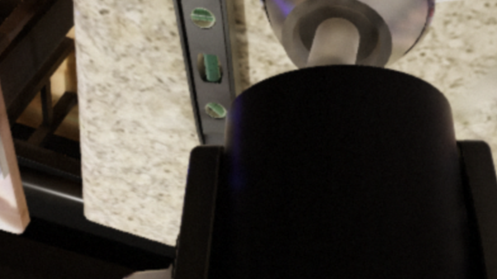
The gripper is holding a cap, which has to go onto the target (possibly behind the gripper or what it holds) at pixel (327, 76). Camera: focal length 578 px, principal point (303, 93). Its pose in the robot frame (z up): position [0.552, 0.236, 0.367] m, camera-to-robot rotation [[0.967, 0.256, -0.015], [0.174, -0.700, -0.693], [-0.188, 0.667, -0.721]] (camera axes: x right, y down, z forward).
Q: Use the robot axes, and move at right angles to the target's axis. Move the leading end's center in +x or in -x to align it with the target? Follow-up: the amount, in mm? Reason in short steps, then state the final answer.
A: Move right ≈ -4.9 mm, along [1.00, 0.05, 0.00]
Move away from the camera ≈ 0.2 mm, along [0.05, -1.00, 0.00]
x: -4.9 × 1.0 + 0.2 × 0.05 = -4.9 mm
Answer: -x, 4.9 mm
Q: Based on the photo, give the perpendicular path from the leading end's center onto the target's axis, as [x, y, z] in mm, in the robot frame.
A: [-4.9, -0.5, 0.0]
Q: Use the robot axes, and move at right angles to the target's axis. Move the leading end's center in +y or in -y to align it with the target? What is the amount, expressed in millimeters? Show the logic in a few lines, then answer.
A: Move right ≈ -4.9 mm, along [1.00, 0.05, 0.00]
Move away from the camera ≈ 0.2 mm, along [0.05, -1.00, 0.00]
y: -4.9 × 0.05 + 0.2 × -1.0 = -0.4 mm
Answer: -y, 0.4 mm
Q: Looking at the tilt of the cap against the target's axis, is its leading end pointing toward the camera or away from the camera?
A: Toward
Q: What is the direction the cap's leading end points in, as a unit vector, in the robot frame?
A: [-0.23, 0.26, -0.94]
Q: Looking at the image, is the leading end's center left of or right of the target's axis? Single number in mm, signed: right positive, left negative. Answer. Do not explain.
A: +4.9
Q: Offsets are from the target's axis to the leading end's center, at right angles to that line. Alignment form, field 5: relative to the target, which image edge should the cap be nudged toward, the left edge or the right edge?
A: Left edge
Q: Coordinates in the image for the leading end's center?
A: (337, 124)
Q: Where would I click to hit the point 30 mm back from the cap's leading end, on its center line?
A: (343, 255)
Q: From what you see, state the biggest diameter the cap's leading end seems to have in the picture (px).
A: 225 px
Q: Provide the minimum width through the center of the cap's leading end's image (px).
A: 104 px
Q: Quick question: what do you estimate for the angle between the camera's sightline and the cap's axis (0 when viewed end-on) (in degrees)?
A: 63 deg
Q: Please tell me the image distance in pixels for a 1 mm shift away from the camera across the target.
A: 3.0
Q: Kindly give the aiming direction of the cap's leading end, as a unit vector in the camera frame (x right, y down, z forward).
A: [0.00, -0.86, 0.50]
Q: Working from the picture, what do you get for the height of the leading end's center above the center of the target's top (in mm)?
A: 15.8 mm
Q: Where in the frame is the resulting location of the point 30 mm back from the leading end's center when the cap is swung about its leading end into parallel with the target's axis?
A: (315, 233)
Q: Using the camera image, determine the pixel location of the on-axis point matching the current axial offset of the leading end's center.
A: (317, 120)
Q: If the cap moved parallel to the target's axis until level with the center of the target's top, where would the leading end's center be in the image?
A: (347, 79)
